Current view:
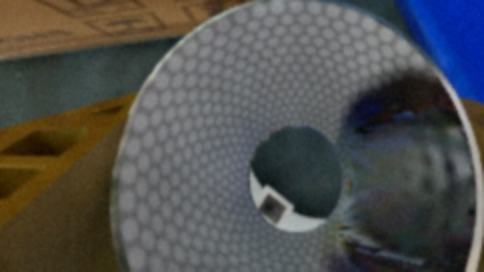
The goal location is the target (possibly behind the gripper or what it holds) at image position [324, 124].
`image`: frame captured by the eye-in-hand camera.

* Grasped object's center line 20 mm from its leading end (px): (296, 164)
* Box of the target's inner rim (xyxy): [238, 41, 407, 224]
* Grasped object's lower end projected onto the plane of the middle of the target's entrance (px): (290, 164)
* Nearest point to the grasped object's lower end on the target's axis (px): (339, 123)
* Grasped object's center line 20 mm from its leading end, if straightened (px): (300, 184)
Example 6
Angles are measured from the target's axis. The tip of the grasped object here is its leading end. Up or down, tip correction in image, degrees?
Up 13°
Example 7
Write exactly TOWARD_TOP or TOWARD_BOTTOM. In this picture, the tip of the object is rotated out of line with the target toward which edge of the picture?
TOWARD_BOTTOM
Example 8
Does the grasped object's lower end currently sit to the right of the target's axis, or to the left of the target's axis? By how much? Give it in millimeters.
Left, 14.2 mm
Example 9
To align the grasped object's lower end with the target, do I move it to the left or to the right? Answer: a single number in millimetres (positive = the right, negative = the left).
+14.2
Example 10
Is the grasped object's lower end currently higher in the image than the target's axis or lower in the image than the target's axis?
Lower
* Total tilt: 14°
